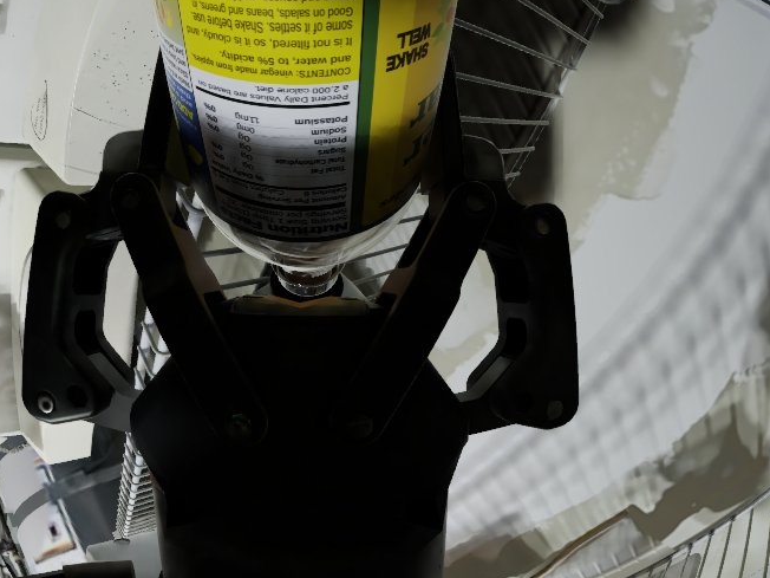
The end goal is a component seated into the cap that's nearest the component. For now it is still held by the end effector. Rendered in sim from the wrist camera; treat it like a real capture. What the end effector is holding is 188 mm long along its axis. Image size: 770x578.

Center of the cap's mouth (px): (307,281)
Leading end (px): (307,271)
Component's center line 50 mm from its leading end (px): (307,187)
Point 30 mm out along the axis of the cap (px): (316,232)
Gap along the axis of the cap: 4.1 mm
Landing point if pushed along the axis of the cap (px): (306,277)
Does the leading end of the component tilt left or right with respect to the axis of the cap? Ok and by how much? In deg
Right, 6°
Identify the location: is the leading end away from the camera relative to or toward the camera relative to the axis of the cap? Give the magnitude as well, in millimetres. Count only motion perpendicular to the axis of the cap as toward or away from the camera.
Away, 2.1 mm
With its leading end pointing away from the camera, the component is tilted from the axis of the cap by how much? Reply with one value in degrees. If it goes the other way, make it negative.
7
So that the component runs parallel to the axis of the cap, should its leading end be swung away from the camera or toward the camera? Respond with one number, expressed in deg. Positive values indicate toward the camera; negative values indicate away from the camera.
7
